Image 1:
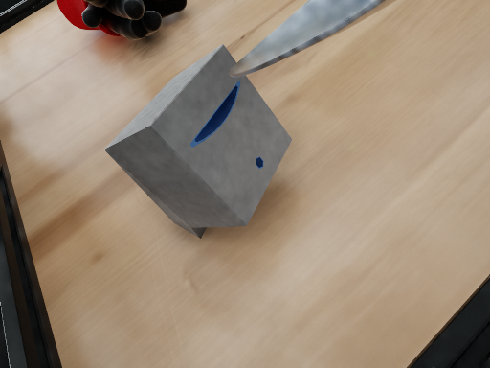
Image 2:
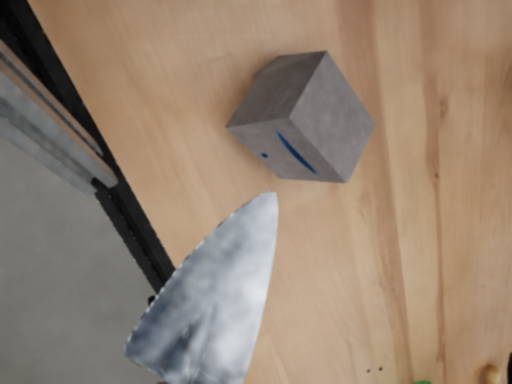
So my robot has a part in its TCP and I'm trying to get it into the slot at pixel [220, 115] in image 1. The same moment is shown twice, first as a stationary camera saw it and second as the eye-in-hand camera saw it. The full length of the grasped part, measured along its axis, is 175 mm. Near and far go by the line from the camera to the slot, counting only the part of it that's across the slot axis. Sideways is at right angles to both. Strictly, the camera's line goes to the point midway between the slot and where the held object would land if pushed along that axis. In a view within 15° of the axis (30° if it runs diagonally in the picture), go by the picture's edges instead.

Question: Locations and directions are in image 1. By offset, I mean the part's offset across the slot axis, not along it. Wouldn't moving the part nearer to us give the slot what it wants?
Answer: No
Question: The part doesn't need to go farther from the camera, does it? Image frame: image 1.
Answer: Yes, it does.
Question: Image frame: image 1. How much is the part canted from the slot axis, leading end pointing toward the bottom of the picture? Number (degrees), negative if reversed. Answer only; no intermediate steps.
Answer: 1
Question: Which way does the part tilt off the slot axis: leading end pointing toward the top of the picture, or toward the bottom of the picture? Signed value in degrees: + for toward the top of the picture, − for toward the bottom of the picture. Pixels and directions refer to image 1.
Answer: -1
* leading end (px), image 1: x=231, y=70
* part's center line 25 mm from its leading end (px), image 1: x=306, y=24
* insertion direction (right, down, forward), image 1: [-0.68, 0.11, 0.72]
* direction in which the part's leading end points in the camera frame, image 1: [-0.65, 0.12, 0.75]
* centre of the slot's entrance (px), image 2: x=295, y=154
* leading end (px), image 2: x=274, y=192
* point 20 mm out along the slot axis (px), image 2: x=277, y=188
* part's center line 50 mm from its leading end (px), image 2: x=211, y=308
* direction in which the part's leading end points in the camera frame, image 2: [0.47, -0.83, 0.31]
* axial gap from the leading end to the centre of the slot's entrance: 29 mm
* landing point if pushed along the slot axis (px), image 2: x=304, y=137
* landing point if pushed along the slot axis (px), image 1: x=174, y=102
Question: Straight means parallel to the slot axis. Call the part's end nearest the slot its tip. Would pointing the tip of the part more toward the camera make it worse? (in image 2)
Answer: No
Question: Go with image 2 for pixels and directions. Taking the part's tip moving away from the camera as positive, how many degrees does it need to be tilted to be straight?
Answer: -2°
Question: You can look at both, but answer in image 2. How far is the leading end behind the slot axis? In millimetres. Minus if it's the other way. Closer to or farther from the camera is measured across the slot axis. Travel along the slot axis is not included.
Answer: -19
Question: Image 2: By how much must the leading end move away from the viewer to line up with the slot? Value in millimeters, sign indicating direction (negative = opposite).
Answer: 19
